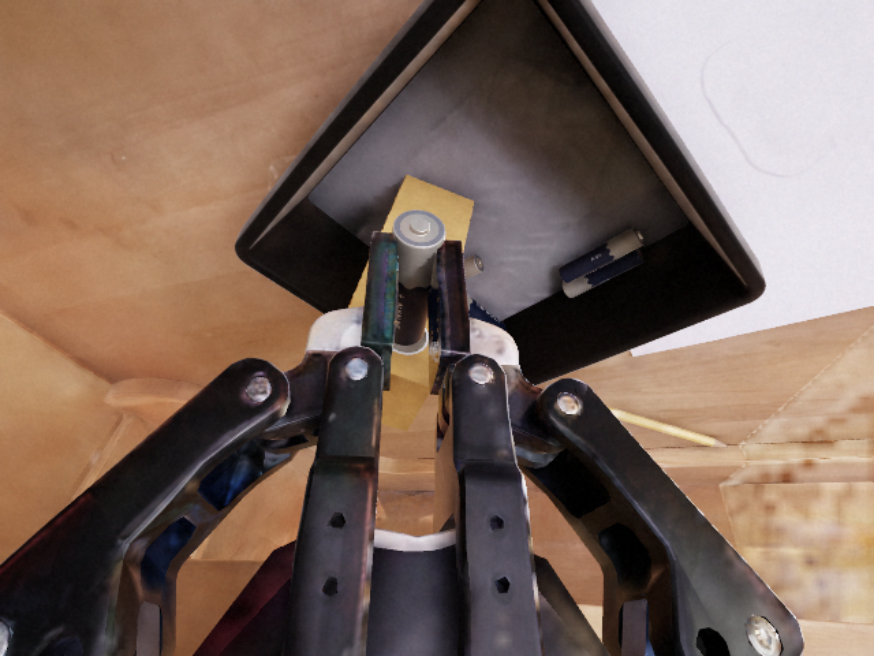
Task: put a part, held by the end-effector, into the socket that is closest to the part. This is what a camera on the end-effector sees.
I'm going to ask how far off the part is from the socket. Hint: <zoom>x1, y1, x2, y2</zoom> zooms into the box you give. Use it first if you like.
<zoom>330, 190, 500, 360</zoom>
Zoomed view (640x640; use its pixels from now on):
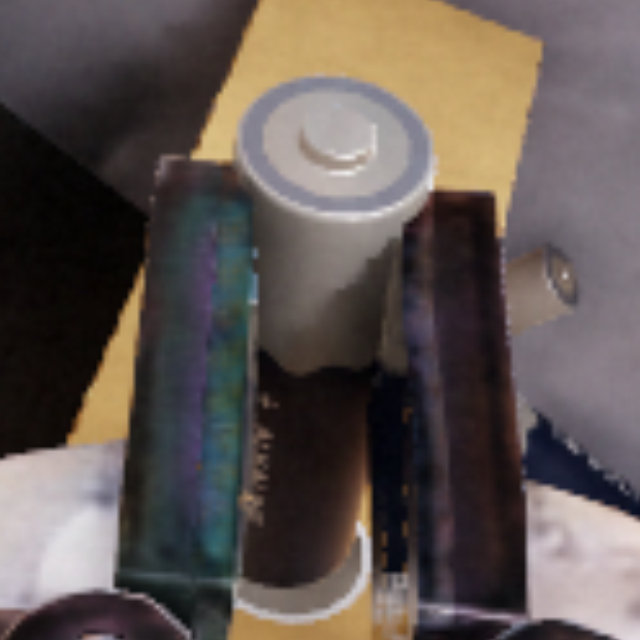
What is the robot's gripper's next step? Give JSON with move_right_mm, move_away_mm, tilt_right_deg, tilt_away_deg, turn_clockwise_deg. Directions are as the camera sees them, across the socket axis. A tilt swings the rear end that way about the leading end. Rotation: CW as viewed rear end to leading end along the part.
{"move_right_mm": 0.5, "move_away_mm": 0.1, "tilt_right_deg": 8, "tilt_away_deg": 7, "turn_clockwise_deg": 0}
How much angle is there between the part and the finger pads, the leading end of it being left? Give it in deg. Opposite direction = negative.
-0.1
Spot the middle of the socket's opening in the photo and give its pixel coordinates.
[279, 541]
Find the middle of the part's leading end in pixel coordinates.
[280, 526]
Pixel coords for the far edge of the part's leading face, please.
[303, 468]
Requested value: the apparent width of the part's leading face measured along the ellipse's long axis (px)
151 px
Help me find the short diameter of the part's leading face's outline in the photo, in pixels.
126 px
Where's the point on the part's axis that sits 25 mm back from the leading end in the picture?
[304, 359]
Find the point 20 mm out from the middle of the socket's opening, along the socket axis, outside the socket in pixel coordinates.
[337, 406]
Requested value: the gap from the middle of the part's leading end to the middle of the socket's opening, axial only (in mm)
2 mm
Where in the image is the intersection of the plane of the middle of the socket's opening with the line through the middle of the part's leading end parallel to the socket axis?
[274, 540]
